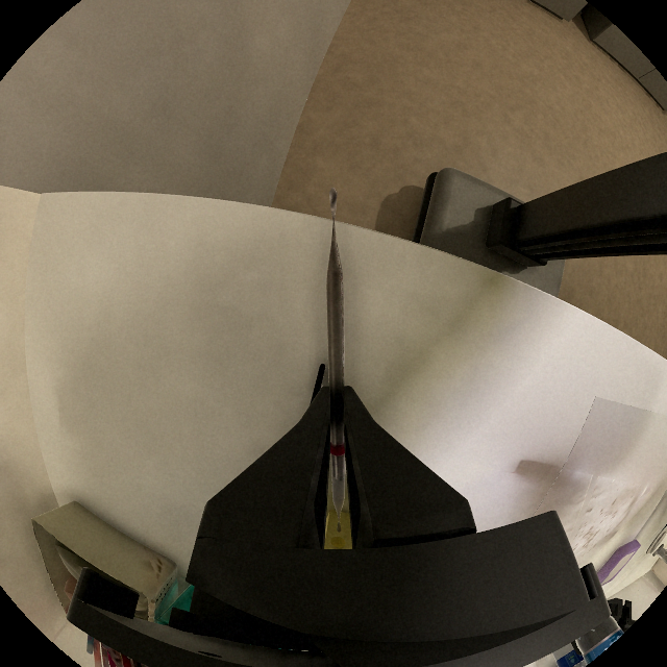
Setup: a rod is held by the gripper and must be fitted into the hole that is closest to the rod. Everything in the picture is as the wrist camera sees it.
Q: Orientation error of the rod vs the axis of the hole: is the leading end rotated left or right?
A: Right
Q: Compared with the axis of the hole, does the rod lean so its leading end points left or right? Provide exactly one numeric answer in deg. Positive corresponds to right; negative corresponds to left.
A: +12
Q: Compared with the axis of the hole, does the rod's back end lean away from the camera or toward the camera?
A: Toward
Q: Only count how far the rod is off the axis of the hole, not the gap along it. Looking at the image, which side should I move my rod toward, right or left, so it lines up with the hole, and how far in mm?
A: Right, 1.9 mm
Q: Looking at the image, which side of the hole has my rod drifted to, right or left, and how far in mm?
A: Left, 1.9 mm
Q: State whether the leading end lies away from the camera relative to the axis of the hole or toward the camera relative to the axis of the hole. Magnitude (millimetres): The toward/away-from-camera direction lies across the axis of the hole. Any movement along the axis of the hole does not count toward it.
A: Away, 5.8 mm
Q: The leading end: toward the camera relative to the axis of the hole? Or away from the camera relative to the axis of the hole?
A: Away
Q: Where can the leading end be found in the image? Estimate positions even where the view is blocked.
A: [339, 531]
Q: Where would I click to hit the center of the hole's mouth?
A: [338, 542]
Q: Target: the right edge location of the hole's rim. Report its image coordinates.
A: [345, 544]
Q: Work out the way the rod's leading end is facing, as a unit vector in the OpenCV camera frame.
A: [0.02, 0.96, 0.29]
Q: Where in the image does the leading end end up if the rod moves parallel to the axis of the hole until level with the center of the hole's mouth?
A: [337, 534]
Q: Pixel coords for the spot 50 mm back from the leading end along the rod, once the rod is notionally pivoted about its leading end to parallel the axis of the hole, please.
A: [363, 471]
